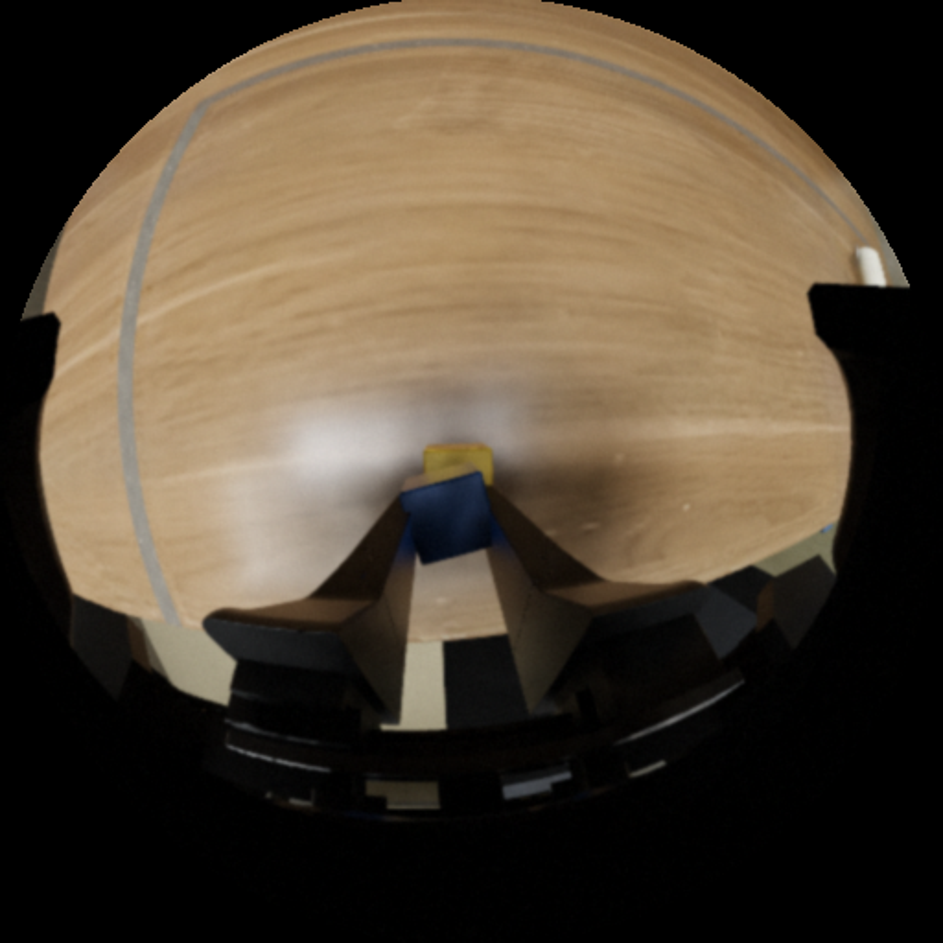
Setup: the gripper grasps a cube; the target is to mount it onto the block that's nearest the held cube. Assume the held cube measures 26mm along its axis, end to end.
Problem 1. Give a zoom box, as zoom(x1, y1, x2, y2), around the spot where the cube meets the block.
zoom(340, 430, 530, 620)
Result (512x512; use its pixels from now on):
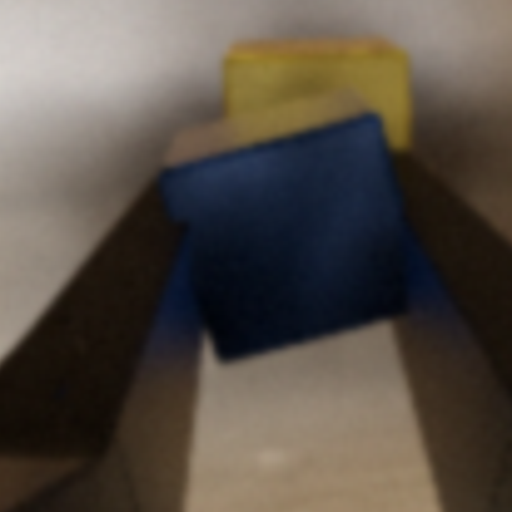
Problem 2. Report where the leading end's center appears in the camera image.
[288, 190]
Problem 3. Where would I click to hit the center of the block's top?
[319, 145]
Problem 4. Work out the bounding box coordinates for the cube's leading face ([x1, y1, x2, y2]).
[175, 83, 397, 291]
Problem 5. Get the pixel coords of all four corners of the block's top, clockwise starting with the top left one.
[220, 56], [411, 49], [413, 229], [230, 238]
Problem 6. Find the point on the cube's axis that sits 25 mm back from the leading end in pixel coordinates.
[295, 242]
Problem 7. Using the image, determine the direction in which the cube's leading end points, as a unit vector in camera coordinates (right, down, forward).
[-0.10, -0.15, 0.98]
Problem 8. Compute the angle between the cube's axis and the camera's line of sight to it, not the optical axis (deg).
14°
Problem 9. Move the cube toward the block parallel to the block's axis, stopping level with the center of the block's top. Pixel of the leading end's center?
[287, 177]
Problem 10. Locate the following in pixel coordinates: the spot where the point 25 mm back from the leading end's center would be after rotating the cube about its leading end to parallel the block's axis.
[294, 245]
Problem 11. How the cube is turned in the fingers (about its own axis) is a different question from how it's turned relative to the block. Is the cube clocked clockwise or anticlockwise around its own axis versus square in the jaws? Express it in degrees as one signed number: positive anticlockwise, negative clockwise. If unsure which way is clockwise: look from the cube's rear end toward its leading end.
+13
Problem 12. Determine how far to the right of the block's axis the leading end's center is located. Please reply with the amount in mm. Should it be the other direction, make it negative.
-4.8
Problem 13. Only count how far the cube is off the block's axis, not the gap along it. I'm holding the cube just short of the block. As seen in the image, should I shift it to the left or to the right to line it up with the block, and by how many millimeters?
To the right, 4.8 mm
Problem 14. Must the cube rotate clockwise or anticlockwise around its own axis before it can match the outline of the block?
clockwise
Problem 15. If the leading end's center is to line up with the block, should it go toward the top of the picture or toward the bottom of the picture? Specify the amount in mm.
up, 4.8 mm
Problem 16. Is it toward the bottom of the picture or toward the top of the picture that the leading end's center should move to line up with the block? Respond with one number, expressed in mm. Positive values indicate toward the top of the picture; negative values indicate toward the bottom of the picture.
+4.8
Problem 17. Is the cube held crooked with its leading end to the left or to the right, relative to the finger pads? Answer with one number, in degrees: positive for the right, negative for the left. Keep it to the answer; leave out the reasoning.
0
